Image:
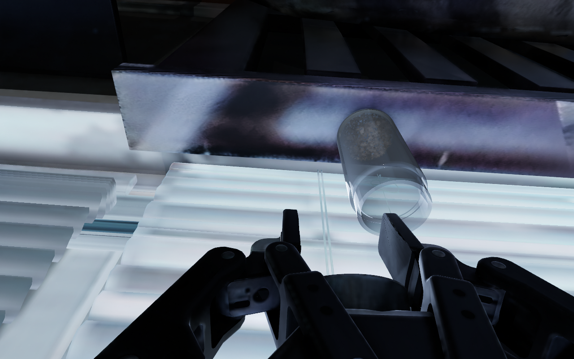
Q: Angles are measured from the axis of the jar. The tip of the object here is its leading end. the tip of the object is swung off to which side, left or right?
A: right

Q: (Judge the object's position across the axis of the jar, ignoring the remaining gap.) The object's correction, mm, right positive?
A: 29 mm

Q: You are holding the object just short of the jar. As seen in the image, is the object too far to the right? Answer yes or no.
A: No

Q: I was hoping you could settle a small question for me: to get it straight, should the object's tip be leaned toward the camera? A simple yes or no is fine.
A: No

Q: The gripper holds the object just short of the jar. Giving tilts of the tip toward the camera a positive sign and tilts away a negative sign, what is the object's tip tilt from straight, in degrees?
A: +19°

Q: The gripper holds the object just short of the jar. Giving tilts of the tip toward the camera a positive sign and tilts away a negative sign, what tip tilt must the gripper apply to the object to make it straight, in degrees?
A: -19°
